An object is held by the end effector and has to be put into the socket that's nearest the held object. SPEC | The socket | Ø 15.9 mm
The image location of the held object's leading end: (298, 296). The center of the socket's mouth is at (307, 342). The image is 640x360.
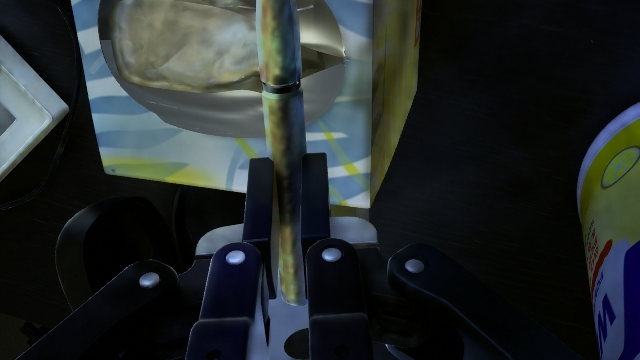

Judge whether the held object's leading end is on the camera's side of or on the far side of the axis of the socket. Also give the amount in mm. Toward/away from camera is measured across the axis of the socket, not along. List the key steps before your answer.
Leading end at (298, 296), socket at (307, 342)
Gap along the axis ≈ 16.9 mm
Pushed straight in, it lands at (307, 337)
Its miss has a component of 5.1 px away from the camera
Scale that way ≈ 1.89 px/mm
Offset = 5.1 / 1.89 = 2.7 mm
=> 2.7 mm to the far side
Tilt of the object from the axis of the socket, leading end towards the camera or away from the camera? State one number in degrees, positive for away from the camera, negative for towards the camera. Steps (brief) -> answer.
If it were straight, the object would be seen about 56° from end-on
It's seen about 49° from end-on
Its rear end leans 56 - 49 = 7° towards the camera, so its leading end points away from the camera
=> +7
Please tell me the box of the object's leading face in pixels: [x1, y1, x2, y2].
[281, 285, 315, 308]
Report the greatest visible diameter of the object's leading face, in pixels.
34
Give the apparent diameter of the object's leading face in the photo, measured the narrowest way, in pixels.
23
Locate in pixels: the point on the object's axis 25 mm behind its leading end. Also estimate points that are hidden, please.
(293, 233)
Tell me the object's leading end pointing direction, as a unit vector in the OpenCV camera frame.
[0.04, 0.86, 0.52]
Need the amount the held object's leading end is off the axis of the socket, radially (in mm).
2.8
